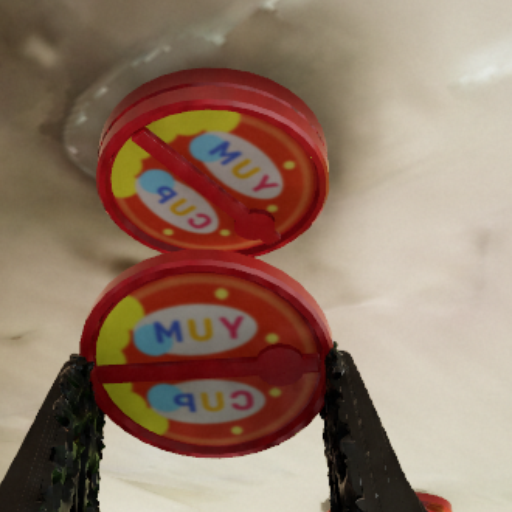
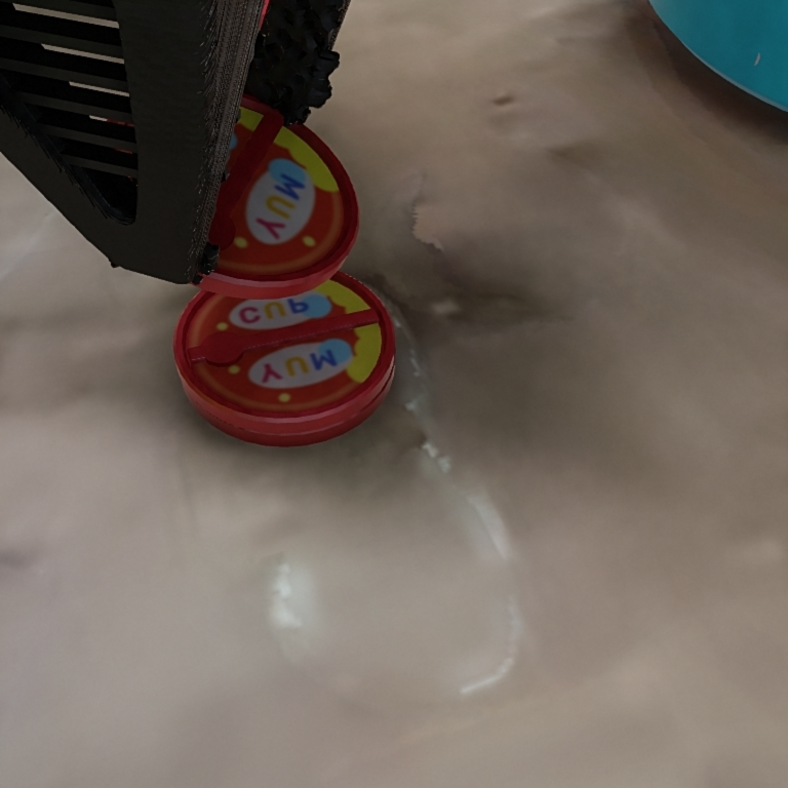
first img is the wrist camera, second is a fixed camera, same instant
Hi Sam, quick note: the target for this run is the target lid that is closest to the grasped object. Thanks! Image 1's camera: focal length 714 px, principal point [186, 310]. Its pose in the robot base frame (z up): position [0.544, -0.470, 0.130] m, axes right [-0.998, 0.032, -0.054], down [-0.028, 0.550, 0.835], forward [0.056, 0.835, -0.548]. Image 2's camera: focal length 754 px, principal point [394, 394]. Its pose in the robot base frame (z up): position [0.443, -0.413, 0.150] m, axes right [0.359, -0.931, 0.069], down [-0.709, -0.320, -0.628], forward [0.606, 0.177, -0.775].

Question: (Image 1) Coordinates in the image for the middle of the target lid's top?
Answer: [211, 193]
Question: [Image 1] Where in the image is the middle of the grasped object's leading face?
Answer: [206, 357]
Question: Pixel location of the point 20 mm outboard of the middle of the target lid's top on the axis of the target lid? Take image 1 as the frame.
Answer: [208, 268]
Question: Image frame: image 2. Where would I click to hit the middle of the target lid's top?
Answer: [285, 332]
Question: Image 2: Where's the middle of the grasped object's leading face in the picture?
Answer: [232, 193]
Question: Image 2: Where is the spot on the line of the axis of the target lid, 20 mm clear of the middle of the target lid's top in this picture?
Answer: [281, 265]
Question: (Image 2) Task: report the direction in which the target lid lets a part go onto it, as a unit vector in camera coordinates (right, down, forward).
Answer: [-0.07, 0.63, 0.78]
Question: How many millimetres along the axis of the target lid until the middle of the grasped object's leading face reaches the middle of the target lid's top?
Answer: 34.9 mm
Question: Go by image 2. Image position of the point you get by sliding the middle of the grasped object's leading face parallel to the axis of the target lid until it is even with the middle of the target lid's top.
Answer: [247, 320]
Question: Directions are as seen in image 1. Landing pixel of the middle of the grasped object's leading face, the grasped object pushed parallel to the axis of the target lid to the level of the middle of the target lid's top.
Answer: [212, 222]
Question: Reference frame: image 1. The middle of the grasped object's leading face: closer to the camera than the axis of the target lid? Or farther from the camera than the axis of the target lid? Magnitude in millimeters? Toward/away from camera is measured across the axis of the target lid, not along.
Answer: 9.6 mm farther
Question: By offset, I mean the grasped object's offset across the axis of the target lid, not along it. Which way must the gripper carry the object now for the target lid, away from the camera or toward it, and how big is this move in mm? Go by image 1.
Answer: Toward the camera, 9.6 mm.
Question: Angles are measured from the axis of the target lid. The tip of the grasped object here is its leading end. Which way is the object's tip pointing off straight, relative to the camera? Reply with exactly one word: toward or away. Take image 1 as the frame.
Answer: away
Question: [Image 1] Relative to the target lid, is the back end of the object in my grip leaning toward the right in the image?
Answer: No
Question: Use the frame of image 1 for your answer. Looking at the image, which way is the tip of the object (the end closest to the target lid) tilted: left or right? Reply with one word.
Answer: right
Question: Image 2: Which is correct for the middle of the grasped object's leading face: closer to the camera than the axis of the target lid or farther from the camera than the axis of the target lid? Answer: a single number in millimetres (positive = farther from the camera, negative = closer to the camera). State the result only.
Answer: 4.7
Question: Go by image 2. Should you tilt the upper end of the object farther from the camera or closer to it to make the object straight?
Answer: farther
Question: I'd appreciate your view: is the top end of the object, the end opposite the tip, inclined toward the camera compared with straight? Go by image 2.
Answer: Yes
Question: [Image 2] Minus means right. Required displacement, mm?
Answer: -8.3 mm
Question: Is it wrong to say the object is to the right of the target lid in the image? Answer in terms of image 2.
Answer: Yes
